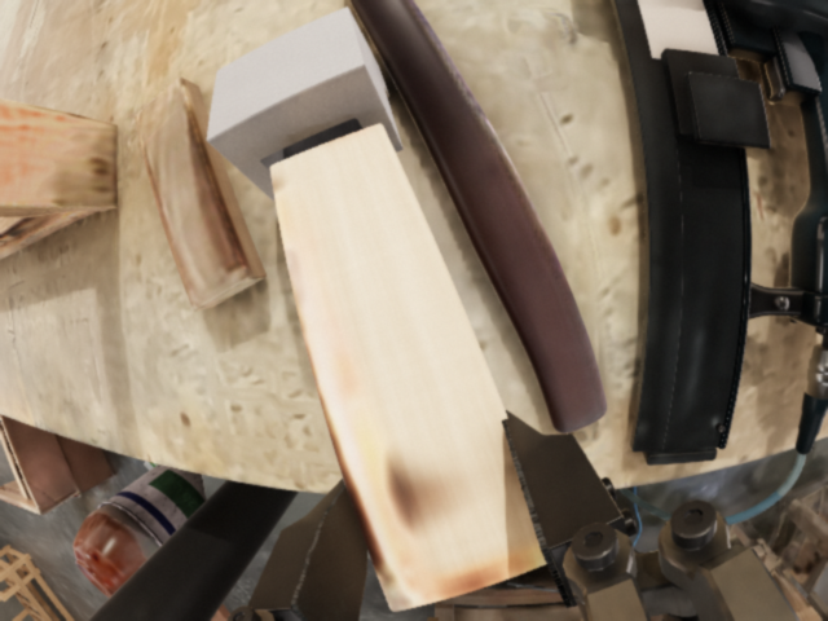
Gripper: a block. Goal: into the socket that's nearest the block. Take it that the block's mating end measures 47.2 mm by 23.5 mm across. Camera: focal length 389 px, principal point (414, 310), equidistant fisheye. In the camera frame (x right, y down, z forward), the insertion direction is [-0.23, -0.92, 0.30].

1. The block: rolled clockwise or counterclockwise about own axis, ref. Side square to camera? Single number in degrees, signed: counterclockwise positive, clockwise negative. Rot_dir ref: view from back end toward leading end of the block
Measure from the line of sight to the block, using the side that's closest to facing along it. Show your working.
Across its leading end, its midline runs from (279, 182) to (386, 141)
Square to the camera, that would run from (278, 179) to (387, 144)
So it's rolled about 5° counterclockwise
Final answer: 5
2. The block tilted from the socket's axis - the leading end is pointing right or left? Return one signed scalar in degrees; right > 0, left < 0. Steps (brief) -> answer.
Leading end at (332, 161)
50 mm back along its center line: (363, 260)
If it were straight, that would be at (351, 268)
The difference has a component of 13.2 px right
At about 2.91 px/mm, that's 13.2 / 2.91 = 4.5 mm
Its back end leans asin(4.5 / 50) = 5° that way, so its leading end points left
Final answer: -5
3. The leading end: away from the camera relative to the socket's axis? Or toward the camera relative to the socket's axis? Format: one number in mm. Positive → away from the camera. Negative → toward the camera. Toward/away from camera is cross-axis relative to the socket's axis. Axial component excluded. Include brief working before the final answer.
Leading end at (332, 161), socket at (317, 154)
Gap along the axis ≈ 16.6 mm
Pushed straight in, it lands at (328, 133)
Its miss has a component of 18.2 px toward the camera
Scale that way ≈ 1.52 px/mm
Offset = 18.2 / 1.52 = 12.0 mm
Final answer: -12.0
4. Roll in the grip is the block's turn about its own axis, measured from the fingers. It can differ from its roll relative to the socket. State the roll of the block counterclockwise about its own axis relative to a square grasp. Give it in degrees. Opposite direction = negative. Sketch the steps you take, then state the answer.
Across its leading end, its midline runs from (279, 182) to (386, 141)
Square in the fingers, that would run from (283, 187) to (384, 135)
So it's rolled about 9° clockwise
Final answer: -9
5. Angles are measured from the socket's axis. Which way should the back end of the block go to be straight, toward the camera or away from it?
Away from the camera, by 4°.
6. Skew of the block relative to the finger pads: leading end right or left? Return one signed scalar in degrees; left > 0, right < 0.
-1
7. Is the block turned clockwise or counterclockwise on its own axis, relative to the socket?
Clockwise
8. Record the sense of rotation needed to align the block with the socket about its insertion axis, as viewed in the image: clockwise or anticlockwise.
anticlockwise
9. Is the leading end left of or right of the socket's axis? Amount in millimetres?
Right, 6.0 mm
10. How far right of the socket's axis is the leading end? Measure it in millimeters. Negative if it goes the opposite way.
6.0
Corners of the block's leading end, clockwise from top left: (268, 165), (381, 121), (391, 160), (290, 198)
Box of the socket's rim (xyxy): [259, 117, 374, 186]
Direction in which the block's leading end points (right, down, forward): [-0.32, -0.88, 0.36]
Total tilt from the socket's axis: 7 degrees
